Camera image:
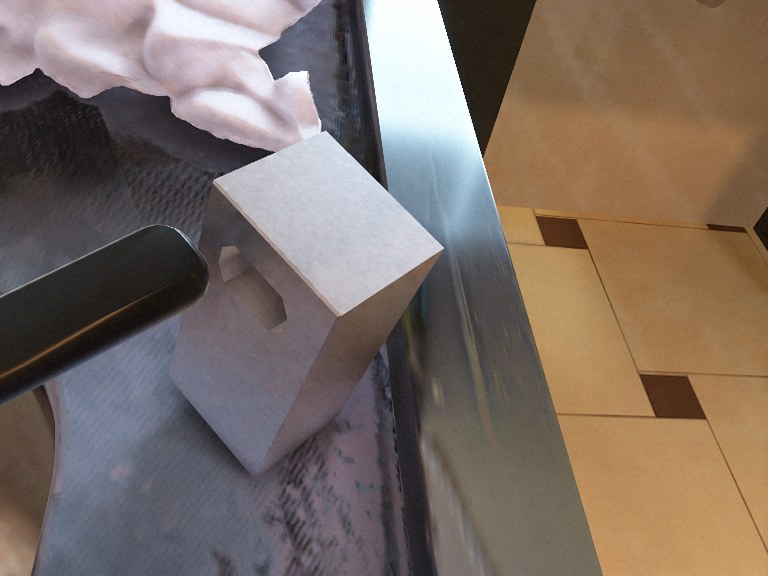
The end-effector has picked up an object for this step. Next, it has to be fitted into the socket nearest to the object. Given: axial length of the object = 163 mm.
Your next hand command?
Move the object 11.4 mm down in the image and 7.5 mm closer to the camera. Then slide it straight in.
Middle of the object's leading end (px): (194, 253)
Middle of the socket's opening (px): (251, 289)
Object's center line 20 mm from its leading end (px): (102, 298)
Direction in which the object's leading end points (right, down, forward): [0.68, -0.44, 0.59]
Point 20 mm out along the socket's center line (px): (164, 339)
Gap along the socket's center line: 3.0 mm
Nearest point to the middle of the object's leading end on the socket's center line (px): (239, 296)
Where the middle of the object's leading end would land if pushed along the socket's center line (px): (206, 246)
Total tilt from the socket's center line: 2 degrees
